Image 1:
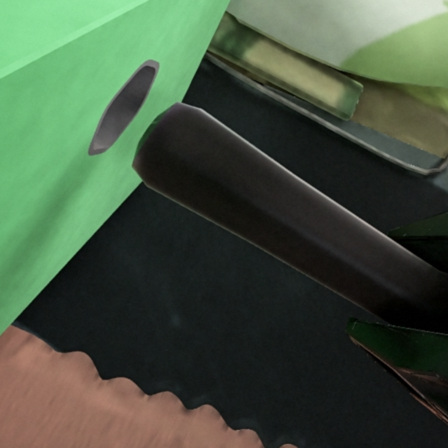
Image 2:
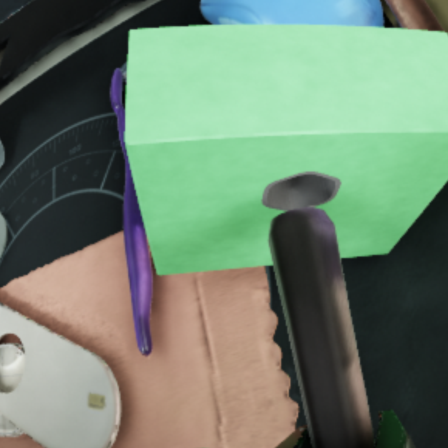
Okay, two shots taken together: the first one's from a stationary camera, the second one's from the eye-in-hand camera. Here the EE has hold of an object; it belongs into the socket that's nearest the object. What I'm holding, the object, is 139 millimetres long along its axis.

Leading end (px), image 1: [149, 130]
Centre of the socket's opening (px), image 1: [125, 107]
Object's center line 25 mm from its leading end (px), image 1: [253, 195]
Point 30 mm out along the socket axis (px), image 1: [253, 182]
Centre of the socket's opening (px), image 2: [301, 192]
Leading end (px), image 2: [297, 214]
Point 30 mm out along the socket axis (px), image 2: [319, 291]
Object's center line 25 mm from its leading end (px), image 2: [314, 299]
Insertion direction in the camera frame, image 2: [-0.17, -0.91, 0.37]
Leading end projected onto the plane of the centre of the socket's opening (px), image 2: [293, 193]
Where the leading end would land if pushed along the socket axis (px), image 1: [119, 113]
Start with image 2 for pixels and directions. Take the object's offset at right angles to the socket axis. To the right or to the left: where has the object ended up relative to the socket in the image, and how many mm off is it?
To the left, 2 mm
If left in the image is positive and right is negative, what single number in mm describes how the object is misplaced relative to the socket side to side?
+2 mm
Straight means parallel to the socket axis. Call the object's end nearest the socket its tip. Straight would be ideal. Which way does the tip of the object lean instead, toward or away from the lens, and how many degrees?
Toward the lens, 4°
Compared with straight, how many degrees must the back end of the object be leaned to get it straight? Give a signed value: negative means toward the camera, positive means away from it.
-4°
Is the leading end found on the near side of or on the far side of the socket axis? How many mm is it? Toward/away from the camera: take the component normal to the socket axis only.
0 mm
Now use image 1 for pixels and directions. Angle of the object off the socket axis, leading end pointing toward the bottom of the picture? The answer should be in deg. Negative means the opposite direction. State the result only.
-2
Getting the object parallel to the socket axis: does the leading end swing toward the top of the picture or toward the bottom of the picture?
Down
